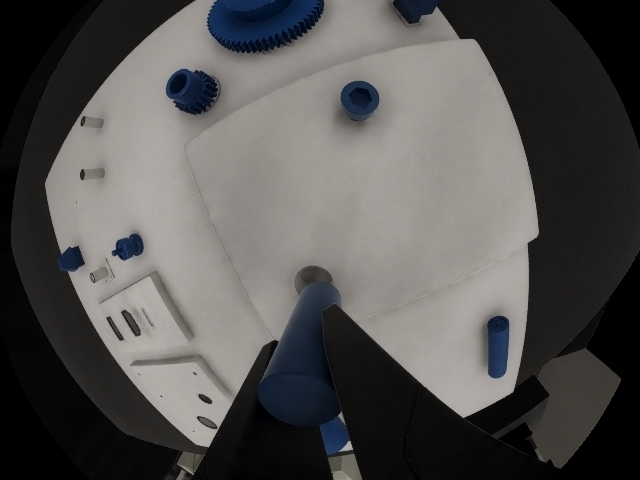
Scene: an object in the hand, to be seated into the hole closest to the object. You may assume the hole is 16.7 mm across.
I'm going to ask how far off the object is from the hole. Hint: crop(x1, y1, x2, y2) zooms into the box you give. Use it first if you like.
crop(230, 240, 460, 470)
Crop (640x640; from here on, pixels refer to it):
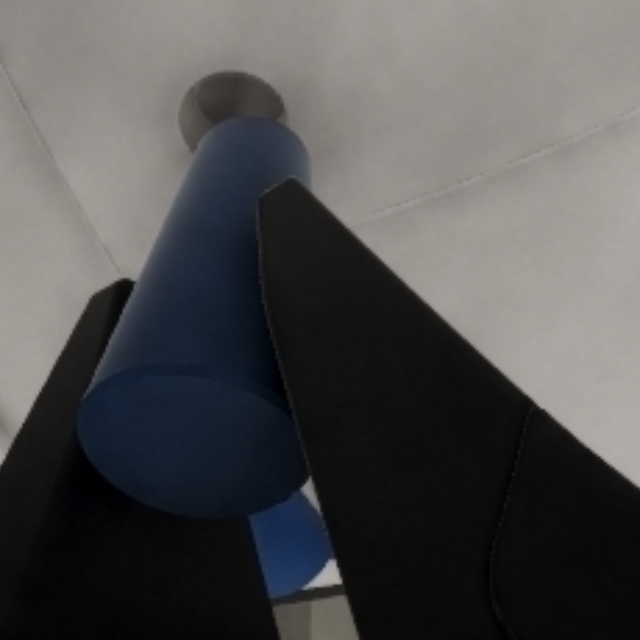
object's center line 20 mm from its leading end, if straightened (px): [237, 261]
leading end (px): [252, 170]
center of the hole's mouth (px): [232, 122]
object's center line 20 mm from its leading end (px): [236, 243]
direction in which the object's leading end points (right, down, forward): [0.08, -0.13, 0.99]
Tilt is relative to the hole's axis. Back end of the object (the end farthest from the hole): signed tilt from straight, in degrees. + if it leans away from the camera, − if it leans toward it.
-6°
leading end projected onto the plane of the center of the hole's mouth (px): [259, 127]
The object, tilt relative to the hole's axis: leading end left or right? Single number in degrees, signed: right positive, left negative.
1
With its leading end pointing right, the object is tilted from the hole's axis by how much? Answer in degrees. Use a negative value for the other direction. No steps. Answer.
1
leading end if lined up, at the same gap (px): [221, 165]
